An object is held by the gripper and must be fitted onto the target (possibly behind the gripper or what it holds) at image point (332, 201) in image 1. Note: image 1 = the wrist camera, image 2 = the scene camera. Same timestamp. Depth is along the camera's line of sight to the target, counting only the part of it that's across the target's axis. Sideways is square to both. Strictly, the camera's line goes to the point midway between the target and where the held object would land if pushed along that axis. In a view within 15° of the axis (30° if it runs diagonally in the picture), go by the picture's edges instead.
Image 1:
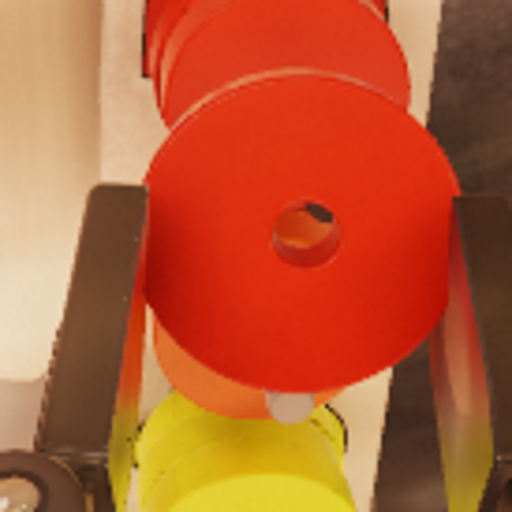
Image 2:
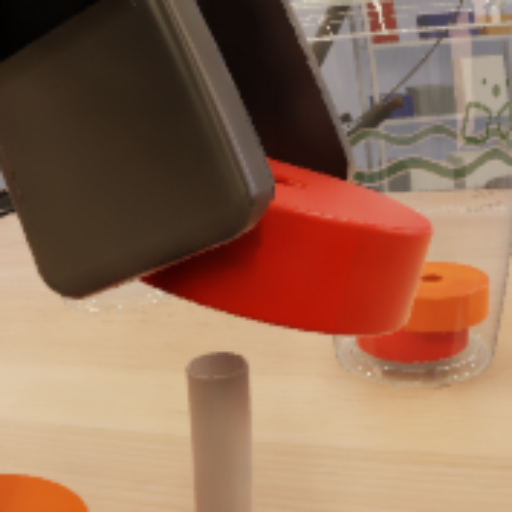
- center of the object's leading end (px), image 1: [296, 221]
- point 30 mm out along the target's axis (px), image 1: [385, 334]
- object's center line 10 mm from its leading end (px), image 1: [300, 239]
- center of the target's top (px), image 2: [217, 362]
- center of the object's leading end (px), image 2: [246, 268]
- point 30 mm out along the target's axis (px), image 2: [181, 69]
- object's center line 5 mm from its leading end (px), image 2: [256, 223]
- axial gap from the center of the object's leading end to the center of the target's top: 8 mm
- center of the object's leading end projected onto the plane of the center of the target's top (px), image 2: [252, 343]
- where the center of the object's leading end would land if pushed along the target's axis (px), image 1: [286, 188]

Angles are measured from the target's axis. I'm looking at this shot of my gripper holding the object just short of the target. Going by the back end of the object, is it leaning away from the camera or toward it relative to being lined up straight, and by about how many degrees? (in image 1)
Toward the camera, 19.0°

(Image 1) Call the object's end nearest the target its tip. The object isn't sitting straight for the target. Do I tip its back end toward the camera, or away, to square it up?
Away

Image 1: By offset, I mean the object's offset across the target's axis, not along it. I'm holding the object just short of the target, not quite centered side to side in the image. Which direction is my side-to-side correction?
Rightward.

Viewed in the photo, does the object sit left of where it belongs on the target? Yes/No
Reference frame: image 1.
Yes

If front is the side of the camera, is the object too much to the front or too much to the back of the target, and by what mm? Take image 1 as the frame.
Too much to the front, 4 mm.

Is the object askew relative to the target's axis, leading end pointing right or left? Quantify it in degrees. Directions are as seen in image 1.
0.6° right

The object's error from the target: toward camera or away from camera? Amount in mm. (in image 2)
Away from camera, 5 mm.

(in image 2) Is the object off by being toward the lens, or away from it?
Away from the lens, 5 mm.
